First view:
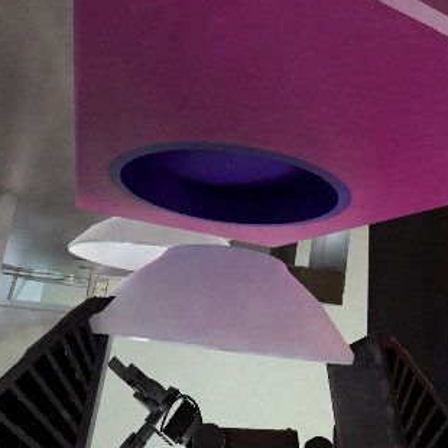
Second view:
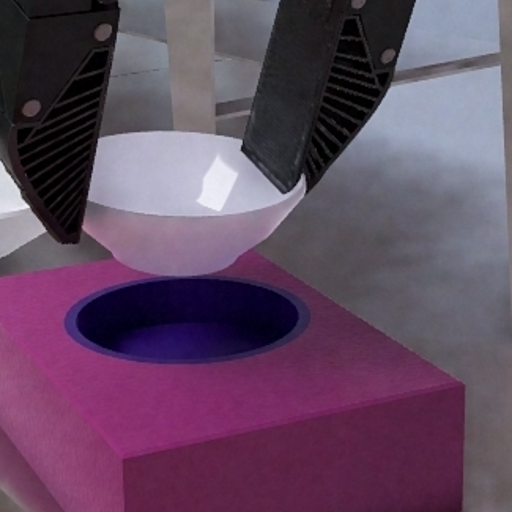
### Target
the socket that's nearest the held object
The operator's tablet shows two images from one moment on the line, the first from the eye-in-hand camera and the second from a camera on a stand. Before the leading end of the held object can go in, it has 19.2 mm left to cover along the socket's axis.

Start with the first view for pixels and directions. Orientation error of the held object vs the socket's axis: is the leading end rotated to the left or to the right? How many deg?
0°
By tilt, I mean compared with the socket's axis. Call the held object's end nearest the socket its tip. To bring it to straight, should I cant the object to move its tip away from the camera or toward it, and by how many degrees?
Tip toward the camera, 6°
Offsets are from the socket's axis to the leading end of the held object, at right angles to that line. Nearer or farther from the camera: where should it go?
nearer
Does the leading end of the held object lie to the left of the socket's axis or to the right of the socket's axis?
right
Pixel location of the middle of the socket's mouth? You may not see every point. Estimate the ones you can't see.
x=228, y=196
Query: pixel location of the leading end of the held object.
x=224, y=262
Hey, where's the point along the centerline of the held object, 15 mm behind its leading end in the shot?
x=218, y=314
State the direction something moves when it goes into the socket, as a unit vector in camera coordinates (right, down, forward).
[0.12, -0.96, 0.26]
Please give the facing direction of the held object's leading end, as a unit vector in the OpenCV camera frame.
[0.11, -0.93, 0.35]
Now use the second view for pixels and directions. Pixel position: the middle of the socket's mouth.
x=187, y=316
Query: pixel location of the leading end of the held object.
x=174, y=250
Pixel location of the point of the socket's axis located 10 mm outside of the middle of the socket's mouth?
x=186, y=282
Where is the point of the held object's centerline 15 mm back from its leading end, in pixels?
x=176, y=201
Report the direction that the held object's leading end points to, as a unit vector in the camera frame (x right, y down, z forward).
[-0.03, 0.94, 0.34]
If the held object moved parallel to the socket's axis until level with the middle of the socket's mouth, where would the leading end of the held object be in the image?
x=176, y=314
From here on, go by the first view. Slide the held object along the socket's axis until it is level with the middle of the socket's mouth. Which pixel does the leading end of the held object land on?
x=232, y=200
